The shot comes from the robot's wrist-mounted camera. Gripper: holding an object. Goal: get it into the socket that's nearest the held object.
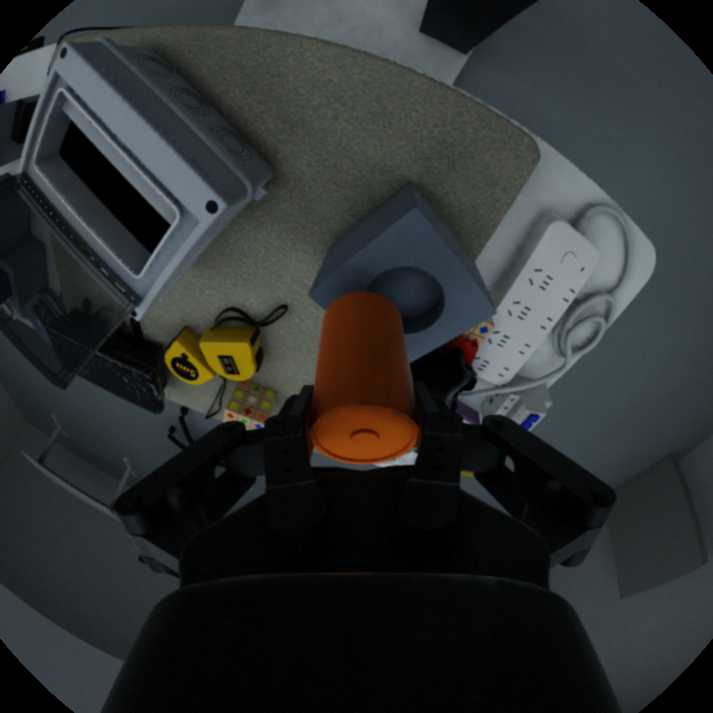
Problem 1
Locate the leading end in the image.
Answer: (362, 325)
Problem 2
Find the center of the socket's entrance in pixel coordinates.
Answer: (404, 302)
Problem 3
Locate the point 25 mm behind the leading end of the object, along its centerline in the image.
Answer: (362, 352)
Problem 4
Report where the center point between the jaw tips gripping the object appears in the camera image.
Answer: (363, 405)
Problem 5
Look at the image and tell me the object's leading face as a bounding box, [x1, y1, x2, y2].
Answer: [322, 291, 401, 354]
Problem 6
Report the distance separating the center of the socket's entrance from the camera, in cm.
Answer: 20.6 cm
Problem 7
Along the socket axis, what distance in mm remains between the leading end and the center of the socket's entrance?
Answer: 20.4 mm
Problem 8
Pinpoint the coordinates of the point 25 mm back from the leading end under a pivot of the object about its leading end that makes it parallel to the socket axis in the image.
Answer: (357, 352)
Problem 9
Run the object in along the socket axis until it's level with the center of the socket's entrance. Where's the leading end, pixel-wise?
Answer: (365, 306)
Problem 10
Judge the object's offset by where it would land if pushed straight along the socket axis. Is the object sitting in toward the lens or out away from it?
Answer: out
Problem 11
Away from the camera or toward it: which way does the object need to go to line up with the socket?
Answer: toward
